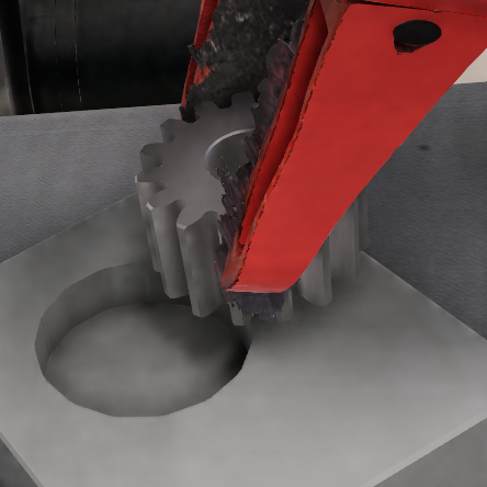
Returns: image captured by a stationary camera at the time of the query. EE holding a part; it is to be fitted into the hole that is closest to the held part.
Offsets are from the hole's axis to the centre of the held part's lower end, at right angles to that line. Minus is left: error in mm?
24.3 mm
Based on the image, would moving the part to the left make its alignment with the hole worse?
No
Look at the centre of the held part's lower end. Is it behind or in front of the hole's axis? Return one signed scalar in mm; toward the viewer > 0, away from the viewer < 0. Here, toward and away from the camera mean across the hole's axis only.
-17.2
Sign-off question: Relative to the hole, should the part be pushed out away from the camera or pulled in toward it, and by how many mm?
In toward the camera, 17.2 mm
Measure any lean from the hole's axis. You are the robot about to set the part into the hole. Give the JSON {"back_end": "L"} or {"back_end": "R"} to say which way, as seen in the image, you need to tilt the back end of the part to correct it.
{"back_end": "R"}
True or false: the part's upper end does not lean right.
true
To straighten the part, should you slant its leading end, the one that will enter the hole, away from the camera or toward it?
toward
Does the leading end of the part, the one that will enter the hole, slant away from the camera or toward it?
away
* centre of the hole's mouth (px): [140, 334]
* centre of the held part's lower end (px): [257, 249]
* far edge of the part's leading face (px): [249, 181]
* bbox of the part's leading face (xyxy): [153, 180, 367, 327]
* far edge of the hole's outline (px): [140, 261]
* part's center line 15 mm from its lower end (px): [251, 196]
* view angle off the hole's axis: 44°
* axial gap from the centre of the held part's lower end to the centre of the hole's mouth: 5.4 mm
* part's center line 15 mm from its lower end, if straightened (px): [257, 193]
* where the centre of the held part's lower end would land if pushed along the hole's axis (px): [257, 268]
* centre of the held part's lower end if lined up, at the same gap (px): [138, 316]
